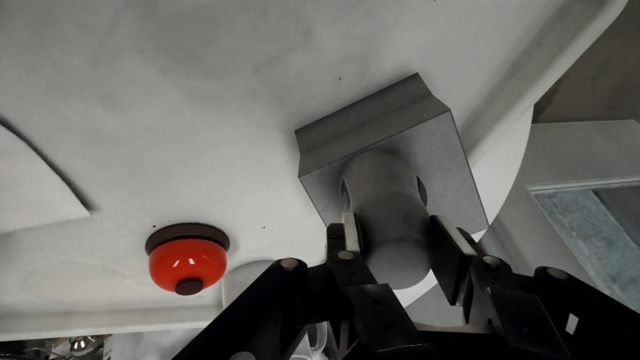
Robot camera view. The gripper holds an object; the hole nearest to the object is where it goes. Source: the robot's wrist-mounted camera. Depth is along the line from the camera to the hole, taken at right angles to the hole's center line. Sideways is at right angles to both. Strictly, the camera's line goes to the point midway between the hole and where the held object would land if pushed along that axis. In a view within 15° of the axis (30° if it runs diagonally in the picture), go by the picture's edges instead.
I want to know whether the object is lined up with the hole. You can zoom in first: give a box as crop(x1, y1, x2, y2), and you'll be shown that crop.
crop(290, 60, 520, 290)
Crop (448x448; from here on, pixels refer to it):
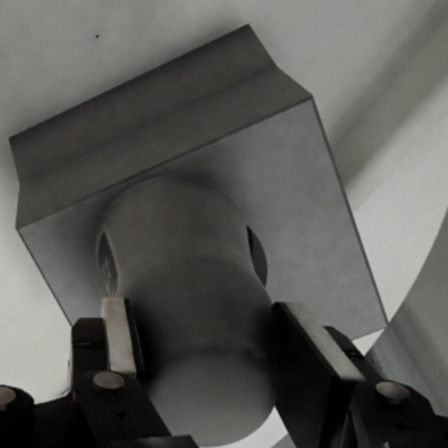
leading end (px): (170, 245)
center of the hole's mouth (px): (186, 280)
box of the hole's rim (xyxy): [106, 206, 267, 346]
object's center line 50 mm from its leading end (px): (197, 346)
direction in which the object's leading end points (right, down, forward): [0.02, -0.45, 0.89]
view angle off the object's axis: 29 degrees

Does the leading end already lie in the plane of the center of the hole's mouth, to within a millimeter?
yes
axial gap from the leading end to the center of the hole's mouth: 1 mm
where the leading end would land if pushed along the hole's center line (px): (170, 244)

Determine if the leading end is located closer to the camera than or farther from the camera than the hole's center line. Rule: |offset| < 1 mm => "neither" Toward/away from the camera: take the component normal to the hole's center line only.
closer

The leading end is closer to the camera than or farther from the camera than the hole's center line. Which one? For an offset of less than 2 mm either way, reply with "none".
closer
